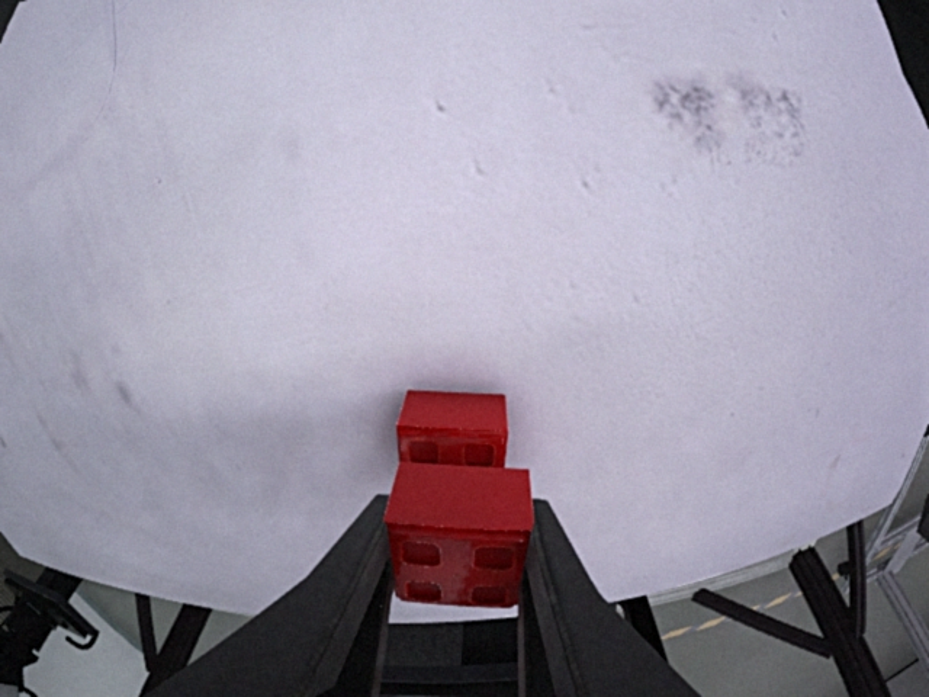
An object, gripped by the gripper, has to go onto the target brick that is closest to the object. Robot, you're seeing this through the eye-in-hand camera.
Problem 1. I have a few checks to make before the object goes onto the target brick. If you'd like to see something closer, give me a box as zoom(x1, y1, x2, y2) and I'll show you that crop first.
zoom(340, 370, 610, 640)
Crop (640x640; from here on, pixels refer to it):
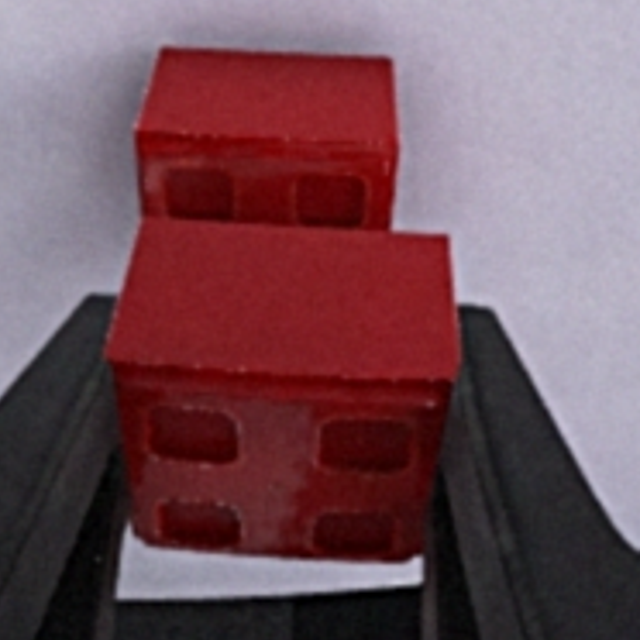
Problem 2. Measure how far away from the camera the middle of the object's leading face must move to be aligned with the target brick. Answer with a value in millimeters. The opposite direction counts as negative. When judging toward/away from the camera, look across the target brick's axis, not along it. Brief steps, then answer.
Leading end at (291, 330), target brick at (263, 247)
Gap along the axis ≈ 16.5 mm
Pushed straight on, it lands at (297, 231)
Its miss has a component of 19.2 px towards the camera
Scale that way ≈ 6.07 px/mm
Offset = 19.2 / 6.07 = 3.2 mm
So: 3.2
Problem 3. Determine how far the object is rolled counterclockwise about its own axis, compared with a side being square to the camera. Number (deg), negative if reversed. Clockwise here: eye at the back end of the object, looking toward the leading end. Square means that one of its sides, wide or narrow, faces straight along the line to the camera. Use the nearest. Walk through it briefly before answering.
Across its leading end, its midline runs from (148, 319) to (434, 336)
Square to the camera, that would run from (148, 316) to (434, 339)
So it's rolled about 2° counterclockwise
So: 2
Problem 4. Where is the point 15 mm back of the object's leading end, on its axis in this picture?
(281, 440)
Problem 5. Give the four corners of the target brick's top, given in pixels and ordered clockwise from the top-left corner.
(141, 148), (389, 161), (372, 331), (154, 319)
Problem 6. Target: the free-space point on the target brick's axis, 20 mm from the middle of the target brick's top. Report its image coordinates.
(251, 370)
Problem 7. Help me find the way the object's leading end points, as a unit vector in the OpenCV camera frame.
[0.06, -0.45, 0.89]
